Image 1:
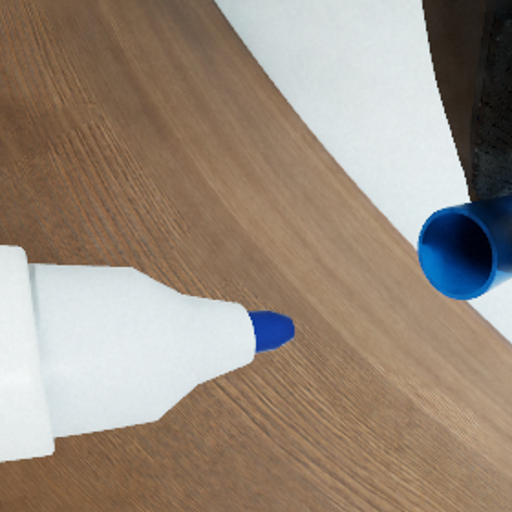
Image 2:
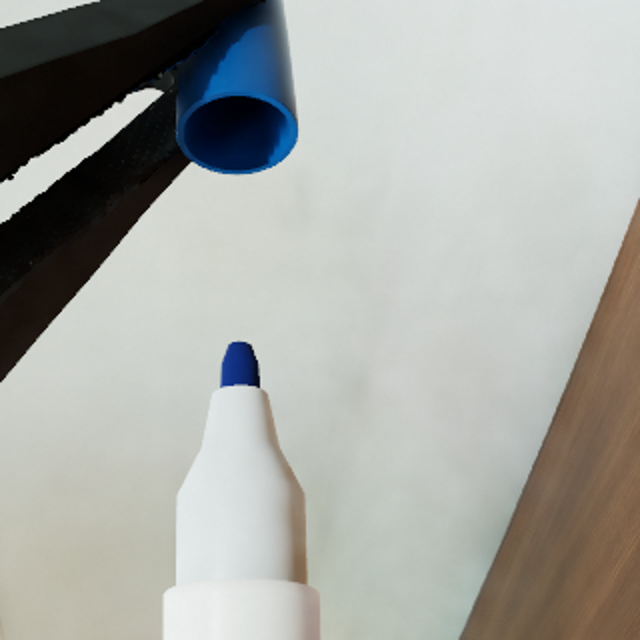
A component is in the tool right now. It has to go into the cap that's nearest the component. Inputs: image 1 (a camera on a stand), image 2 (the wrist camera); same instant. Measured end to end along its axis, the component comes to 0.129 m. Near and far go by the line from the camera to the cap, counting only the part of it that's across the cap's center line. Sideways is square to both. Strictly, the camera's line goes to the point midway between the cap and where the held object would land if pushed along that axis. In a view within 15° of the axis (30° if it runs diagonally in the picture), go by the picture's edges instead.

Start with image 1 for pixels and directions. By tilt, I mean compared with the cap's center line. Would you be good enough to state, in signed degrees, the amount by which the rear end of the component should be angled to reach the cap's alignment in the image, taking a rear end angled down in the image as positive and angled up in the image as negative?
+10°
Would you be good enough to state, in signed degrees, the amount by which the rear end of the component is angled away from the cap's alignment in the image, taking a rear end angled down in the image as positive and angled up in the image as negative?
-10°
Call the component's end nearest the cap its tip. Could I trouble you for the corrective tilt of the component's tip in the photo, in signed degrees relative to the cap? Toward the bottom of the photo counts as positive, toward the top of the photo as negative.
-10°
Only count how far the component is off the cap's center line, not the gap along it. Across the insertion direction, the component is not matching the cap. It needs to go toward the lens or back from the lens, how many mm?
Back from the lens, 0.9 mm.
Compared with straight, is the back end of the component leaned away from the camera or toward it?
Away from the camera
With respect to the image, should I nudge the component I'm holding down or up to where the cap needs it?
up
